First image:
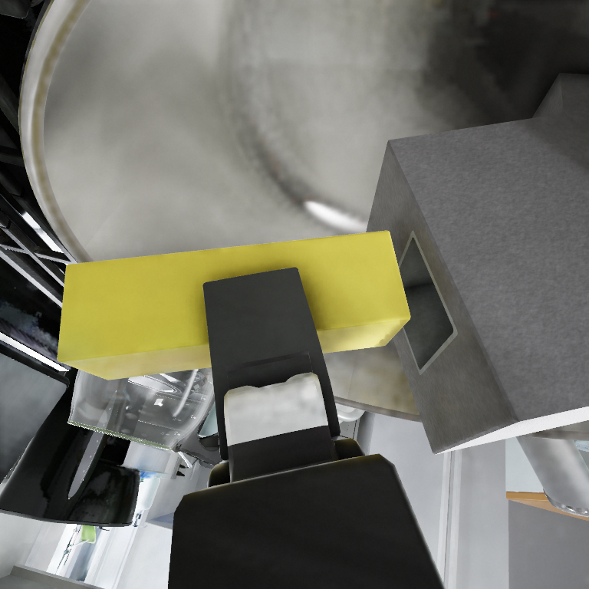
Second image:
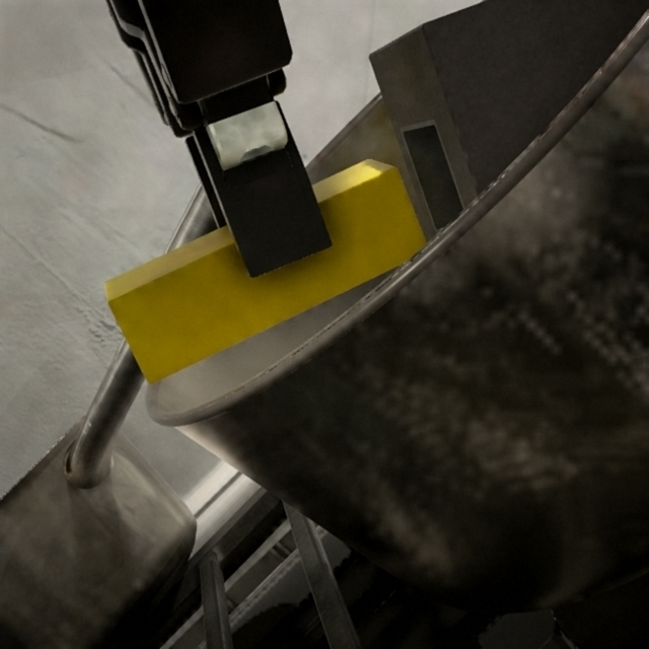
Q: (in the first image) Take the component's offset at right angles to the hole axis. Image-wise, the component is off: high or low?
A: High
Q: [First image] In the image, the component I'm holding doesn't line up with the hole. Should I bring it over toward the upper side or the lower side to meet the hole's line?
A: lower
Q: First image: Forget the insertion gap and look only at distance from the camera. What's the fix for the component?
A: Move it away from the camera.
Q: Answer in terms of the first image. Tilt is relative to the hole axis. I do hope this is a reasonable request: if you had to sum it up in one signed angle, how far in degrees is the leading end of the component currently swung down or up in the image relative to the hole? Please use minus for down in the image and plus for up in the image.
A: -3.9°
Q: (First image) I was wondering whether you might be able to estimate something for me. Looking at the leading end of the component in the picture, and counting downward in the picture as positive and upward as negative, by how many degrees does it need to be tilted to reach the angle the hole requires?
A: -3.9°
